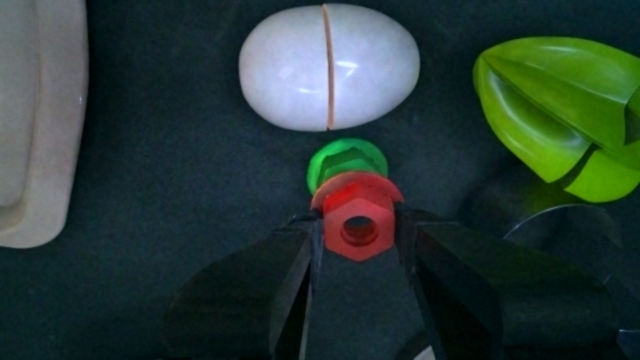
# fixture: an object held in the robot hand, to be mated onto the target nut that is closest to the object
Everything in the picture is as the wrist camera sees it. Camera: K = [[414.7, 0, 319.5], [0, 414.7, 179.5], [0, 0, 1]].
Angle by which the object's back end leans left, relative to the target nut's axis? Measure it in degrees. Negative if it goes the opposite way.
7
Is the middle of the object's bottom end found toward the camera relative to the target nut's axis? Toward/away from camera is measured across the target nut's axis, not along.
No
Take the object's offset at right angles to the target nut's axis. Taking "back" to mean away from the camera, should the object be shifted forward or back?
forward
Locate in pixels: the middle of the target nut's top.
[351, 190]
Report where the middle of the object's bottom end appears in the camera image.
[357, 210]
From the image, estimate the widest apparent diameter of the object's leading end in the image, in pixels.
94 px
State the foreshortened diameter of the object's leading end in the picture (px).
78 px
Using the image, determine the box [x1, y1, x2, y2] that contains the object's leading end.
[310, 169, 404, 247]
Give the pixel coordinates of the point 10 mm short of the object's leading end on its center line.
[358, 226]
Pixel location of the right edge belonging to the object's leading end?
[403, 198]
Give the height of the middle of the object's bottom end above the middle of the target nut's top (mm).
12 mm
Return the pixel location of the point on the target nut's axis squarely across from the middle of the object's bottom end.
[357, 206]
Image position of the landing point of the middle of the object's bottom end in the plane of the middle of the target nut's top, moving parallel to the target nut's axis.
[352, 194]
